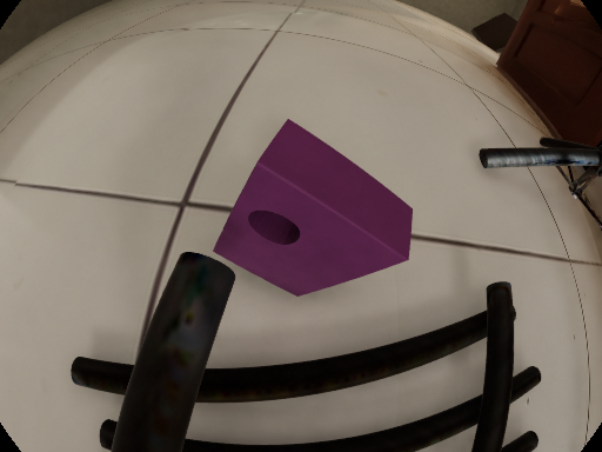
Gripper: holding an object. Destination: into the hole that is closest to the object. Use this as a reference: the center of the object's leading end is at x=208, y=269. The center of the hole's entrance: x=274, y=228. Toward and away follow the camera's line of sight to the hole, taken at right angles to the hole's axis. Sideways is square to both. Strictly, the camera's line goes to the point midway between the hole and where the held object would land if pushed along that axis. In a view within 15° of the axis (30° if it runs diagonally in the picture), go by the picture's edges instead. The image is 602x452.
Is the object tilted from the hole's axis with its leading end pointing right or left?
left
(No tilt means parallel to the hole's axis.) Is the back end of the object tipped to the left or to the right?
right
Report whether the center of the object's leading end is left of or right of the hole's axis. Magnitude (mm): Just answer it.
left, 12.5 mm
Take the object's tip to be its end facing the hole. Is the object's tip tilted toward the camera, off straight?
No.
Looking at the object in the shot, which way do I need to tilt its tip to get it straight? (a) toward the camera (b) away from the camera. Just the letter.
a
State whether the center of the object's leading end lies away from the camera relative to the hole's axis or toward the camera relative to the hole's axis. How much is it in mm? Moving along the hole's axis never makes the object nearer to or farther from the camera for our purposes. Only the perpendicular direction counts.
toward, 0.7 mm
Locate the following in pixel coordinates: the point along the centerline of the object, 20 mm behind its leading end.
x=183, y=333
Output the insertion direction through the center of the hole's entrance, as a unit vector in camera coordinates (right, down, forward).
[0.32, -0.78, 0.53]
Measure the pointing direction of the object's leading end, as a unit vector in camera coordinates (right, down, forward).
[0.20, -0.77, 0.60]
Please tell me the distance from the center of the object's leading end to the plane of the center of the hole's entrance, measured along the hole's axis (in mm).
22.5 mm
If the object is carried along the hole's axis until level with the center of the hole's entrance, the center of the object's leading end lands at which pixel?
x=241, y=210
